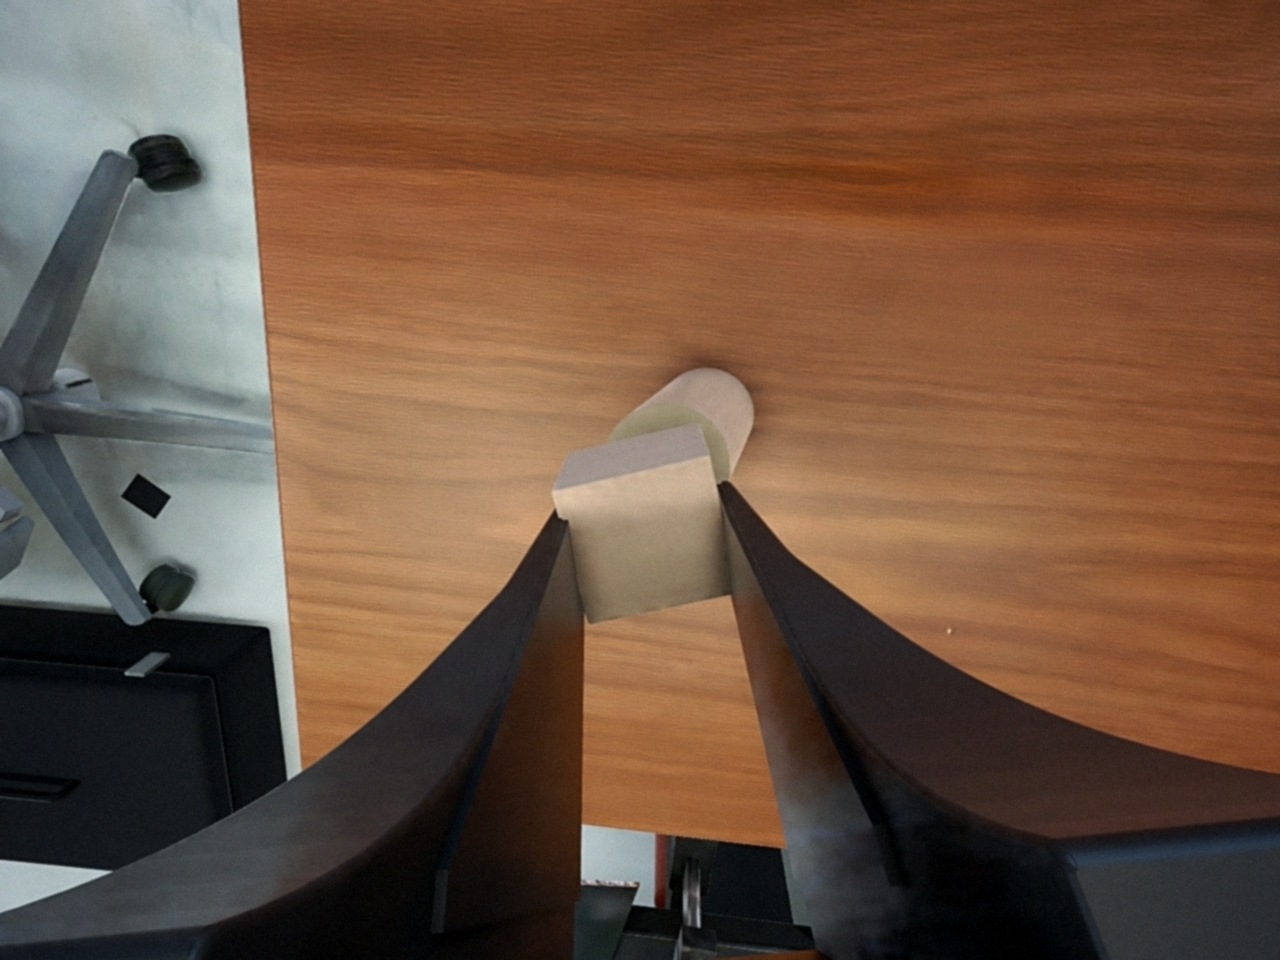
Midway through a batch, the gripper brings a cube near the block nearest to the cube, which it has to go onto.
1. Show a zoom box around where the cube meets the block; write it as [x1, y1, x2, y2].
[510, 370, 770, 630]
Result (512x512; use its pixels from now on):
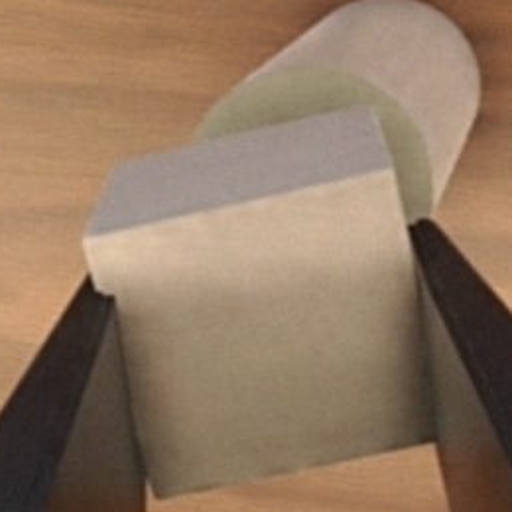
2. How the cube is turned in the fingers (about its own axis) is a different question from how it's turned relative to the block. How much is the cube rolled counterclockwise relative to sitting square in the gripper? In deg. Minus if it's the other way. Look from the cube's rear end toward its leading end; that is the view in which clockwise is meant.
6.3
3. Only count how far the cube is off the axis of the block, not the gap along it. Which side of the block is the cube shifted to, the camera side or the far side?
The far side, 3.2 mm.
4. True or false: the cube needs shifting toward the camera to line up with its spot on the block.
True
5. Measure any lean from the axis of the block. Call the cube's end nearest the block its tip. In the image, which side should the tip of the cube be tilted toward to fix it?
Right
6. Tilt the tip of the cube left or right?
Right
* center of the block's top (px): (308, 189)
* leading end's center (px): (269, 248)
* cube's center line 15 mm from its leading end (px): (270, 295)
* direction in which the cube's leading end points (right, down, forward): [0.00, -0.30, 0.95]
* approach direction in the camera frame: [0.07, -0.30, 0.95]
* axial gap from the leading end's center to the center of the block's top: 15.3 mm
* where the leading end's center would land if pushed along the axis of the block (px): (276, 209)
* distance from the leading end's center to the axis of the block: 4.8 mm
